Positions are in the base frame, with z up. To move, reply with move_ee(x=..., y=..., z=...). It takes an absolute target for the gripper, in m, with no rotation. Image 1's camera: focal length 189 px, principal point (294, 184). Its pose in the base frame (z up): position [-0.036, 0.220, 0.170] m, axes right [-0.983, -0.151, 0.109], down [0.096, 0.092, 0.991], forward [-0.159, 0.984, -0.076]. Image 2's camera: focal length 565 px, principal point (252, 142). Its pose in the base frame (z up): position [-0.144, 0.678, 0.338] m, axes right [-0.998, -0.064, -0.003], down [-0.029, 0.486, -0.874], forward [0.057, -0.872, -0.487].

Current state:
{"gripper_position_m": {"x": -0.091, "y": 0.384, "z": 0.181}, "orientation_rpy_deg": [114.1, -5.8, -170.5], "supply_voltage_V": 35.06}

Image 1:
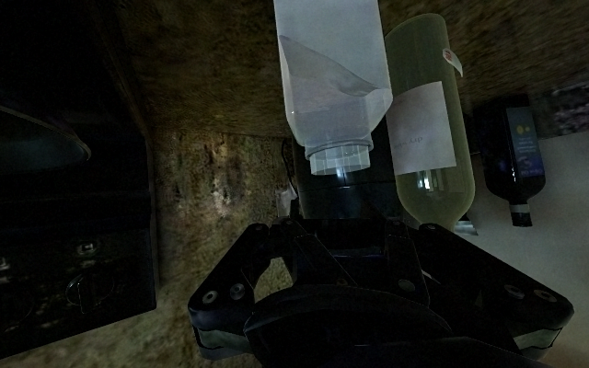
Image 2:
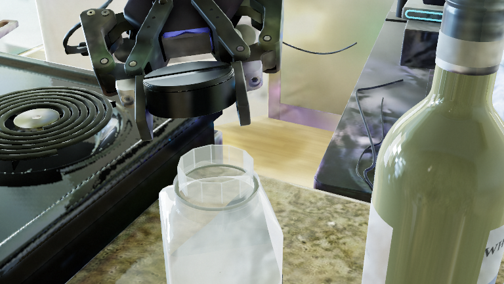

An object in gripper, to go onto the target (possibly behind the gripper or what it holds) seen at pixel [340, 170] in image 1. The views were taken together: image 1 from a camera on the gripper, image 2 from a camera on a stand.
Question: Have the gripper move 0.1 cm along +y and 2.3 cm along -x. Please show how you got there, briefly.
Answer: Now at {"x": -0.091, "y": 0.384, "z": 0.181}
Move by {"x": -0.023, "y": 0.001, "z": 0.000}
x: -0.091 - 0.023 = -0.114
y: 0.384 + 0.001 = 0.385
z: 0.181 + 0.000 = 0.181
So: move_ee(x=-0.114, y=0.385, z=0.181)
